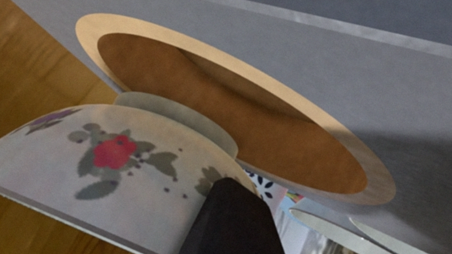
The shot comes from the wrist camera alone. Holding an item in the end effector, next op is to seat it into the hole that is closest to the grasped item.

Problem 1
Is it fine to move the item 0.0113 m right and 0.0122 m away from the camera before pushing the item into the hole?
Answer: No. That move goes the wrong way. Tilt the item's back end 6° left and 9° away from the camera, pivoting on its leading end. Move the item 0.0113 m right and 0.0122 m toward the camera. Then slide it straight in.
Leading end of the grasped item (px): (175, 128)
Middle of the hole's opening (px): (223, 123)
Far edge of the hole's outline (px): (207, 142)
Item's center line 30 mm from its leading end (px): (133, 222)
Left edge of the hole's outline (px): (99, 53)
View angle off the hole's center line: 77°
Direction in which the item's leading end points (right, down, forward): [0.37, -0.87, 0.33]
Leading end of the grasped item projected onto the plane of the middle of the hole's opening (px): (185, 112)
